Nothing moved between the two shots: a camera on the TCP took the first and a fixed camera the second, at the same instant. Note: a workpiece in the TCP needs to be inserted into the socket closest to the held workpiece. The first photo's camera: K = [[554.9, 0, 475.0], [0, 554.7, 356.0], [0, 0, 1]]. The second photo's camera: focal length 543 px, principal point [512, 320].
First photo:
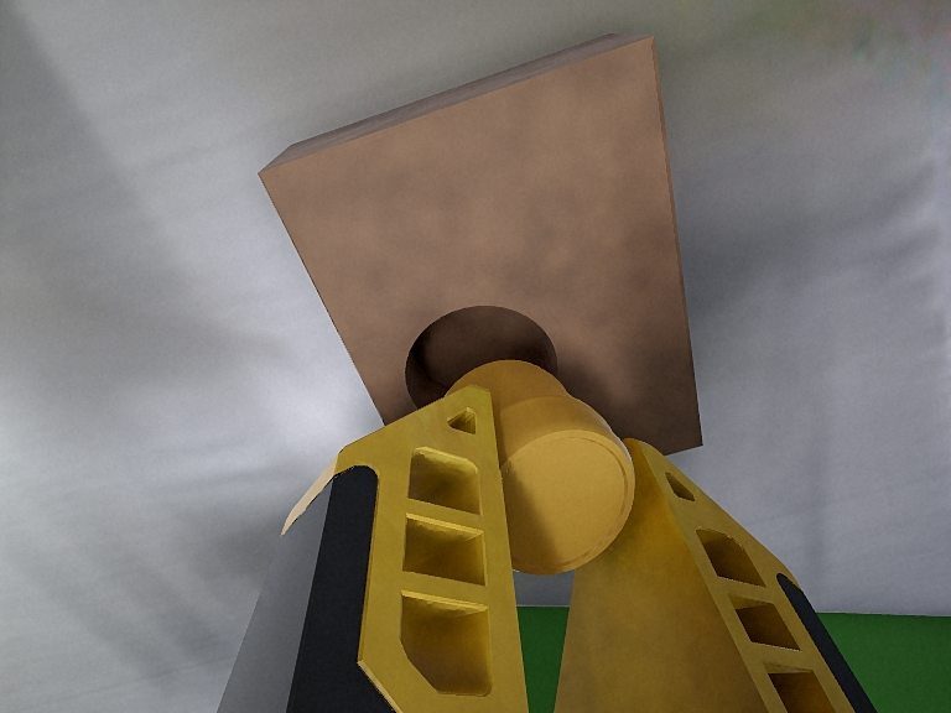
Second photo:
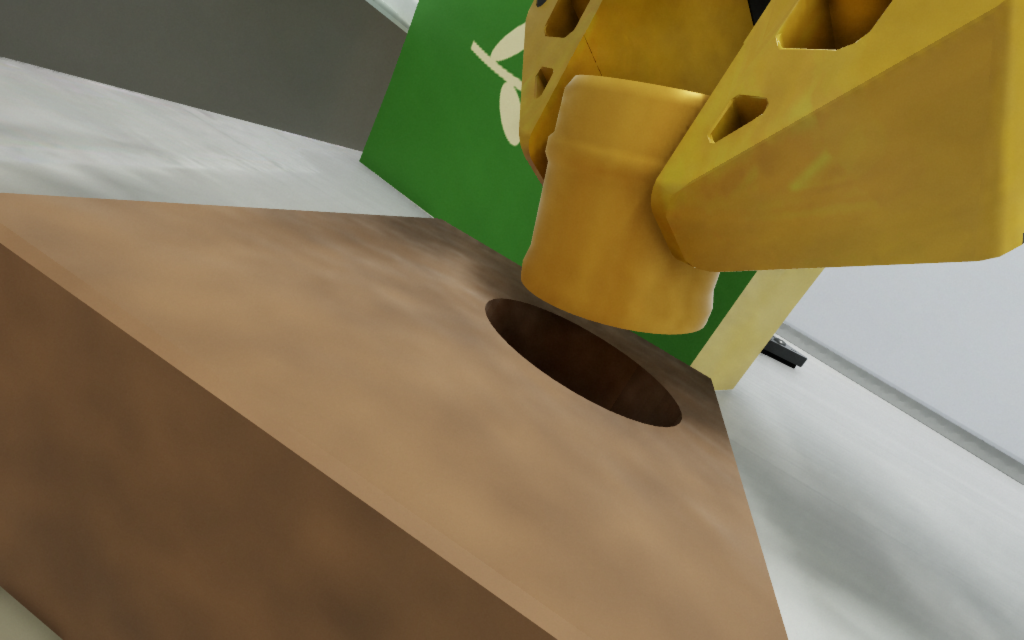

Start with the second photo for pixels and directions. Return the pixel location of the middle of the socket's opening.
[583, 356]
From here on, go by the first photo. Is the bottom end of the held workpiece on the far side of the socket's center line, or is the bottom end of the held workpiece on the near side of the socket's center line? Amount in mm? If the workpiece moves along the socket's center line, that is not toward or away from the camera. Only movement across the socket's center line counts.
far side, 9.1 mm
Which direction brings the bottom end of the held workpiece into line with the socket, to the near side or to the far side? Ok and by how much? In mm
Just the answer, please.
near side, 9.1 mm
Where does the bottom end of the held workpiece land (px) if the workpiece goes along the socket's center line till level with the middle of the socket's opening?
[498, 402]
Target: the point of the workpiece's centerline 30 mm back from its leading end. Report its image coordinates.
[552, 494]
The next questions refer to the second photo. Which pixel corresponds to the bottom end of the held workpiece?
[612, 294]
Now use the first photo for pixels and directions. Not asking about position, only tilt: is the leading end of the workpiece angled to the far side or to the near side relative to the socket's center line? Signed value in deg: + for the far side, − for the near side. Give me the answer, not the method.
11.0
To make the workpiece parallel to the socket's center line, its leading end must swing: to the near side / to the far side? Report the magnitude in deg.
near side, 11.0°
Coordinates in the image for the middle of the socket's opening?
[482, 374]
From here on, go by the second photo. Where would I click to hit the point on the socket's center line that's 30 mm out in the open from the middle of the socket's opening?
[681, 194]
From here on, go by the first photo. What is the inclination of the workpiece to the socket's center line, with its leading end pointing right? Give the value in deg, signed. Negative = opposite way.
-13.3
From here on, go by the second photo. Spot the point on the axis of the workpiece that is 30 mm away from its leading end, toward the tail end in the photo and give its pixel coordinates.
[659, 120]
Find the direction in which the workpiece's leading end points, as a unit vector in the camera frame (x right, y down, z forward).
[-0.19, 0.91, 0.36]
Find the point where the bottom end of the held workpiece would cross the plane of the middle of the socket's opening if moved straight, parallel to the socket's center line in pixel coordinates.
[584, 340]
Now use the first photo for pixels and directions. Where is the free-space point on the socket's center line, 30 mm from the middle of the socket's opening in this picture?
[493, 457]
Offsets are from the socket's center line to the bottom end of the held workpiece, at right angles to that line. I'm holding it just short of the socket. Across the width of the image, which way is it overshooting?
To the right.
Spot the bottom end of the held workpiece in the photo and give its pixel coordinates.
[502, 427]
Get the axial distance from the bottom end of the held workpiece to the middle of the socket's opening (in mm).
10.0 mm
